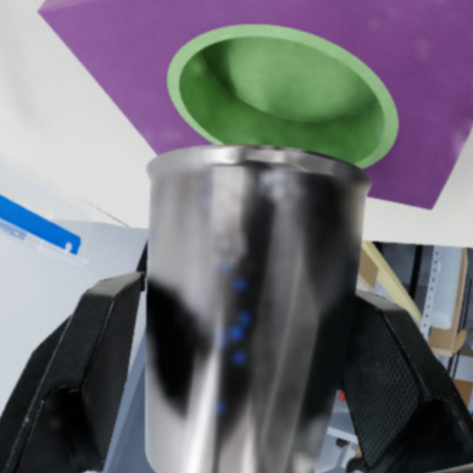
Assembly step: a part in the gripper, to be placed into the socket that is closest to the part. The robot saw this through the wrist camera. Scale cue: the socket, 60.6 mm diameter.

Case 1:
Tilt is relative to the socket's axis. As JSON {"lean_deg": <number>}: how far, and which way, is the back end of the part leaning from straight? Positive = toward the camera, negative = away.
{"lean_deg": -12}
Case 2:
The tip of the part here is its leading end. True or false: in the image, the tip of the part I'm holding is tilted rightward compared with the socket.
False
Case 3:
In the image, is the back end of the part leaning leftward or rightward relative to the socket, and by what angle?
Rightward, 13°
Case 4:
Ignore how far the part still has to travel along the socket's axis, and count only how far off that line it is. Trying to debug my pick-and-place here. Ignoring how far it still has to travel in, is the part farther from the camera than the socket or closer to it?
Farther
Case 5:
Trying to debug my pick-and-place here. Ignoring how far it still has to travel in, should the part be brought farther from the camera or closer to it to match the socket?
Closer
